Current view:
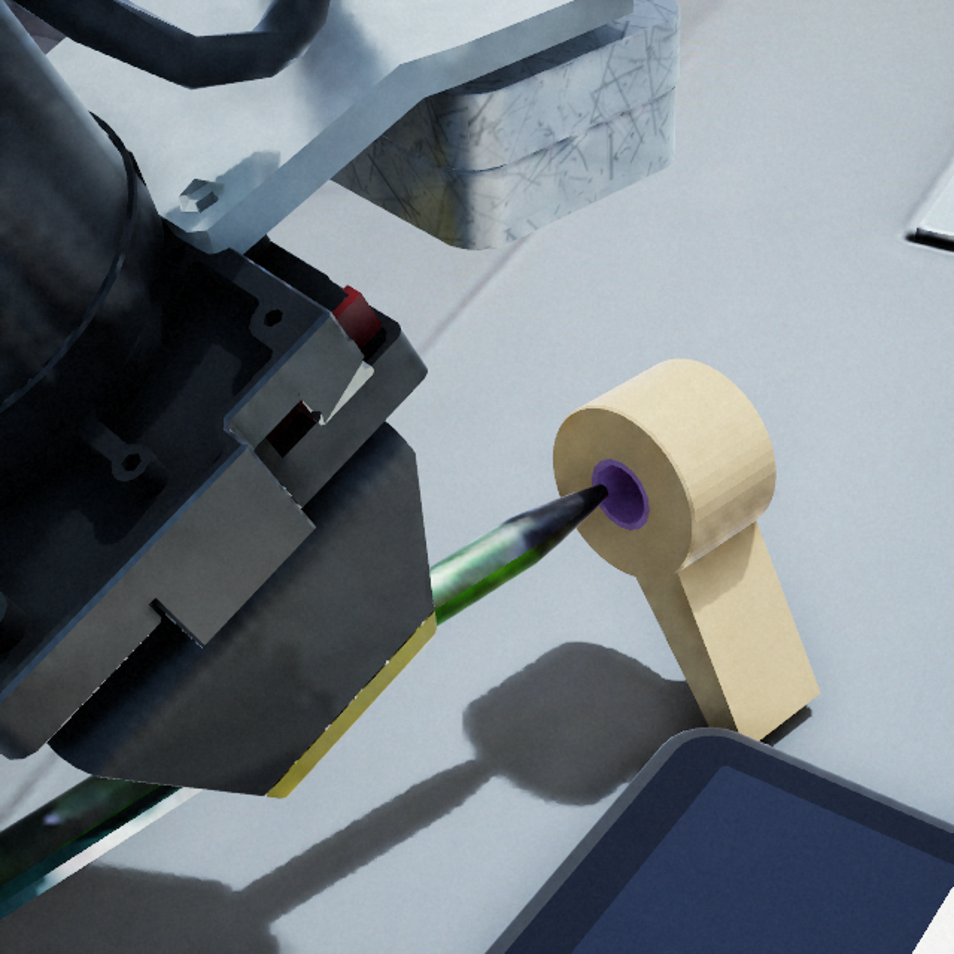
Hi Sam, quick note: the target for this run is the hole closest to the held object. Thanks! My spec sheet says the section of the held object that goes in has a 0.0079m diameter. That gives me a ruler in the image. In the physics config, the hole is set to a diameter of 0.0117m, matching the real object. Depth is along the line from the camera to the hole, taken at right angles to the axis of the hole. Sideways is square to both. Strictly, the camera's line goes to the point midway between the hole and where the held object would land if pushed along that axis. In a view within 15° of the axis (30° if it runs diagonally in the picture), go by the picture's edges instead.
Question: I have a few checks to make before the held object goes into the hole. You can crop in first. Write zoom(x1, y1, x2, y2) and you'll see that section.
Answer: zoom(500, 410, 710, 620)
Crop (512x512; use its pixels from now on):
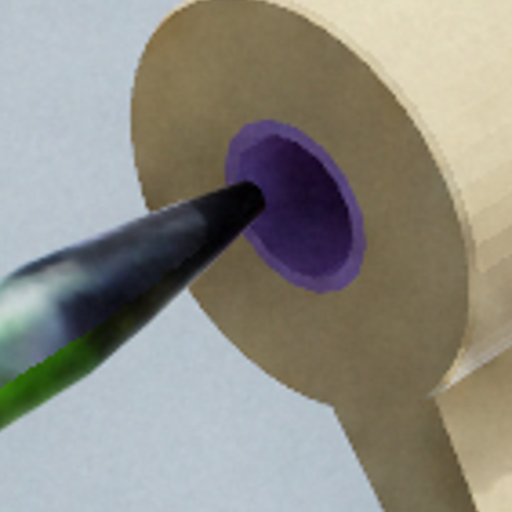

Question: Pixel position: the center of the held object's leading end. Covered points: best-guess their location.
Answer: (262, 190)

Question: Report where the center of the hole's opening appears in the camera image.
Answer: (294, 206)

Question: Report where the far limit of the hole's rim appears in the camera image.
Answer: (253, 231)

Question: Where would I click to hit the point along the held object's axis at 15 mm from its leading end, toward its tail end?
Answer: (116, 282)

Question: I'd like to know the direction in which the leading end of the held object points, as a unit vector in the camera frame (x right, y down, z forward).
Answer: [0.76, -0.45, 0.48]

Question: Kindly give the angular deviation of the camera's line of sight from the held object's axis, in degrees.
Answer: 58

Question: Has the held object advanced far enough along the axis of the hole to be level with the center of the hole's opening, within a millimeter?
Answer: yes

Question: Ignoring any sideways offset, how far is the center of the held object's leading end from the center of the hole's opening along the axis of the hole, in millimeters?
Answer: 0.6 mm

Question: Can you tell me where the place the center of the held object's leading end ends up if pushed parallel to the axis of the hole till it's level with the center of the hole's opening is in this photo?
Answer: (267, 187)

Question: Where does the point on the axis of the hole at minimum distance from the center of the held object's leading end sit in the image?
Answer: (288, 210)

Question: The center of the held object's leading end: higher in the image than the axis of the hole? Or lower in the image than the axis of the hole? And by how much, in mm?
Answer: 2.3 mm higher

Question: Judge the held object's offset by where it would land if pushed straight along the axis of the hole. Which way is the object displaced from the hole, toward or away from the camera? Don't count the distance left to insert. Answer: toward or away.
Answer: away

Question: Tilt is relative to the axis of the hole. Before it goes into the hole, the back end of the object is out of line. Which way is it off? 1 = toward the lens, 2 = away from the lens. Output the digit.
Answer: 2

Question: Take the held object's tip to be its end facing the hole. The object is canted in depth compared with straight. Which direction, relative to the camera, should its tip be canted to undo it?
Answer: Away from the camera

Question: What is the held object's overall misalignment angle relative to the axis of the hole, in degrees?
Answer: 6
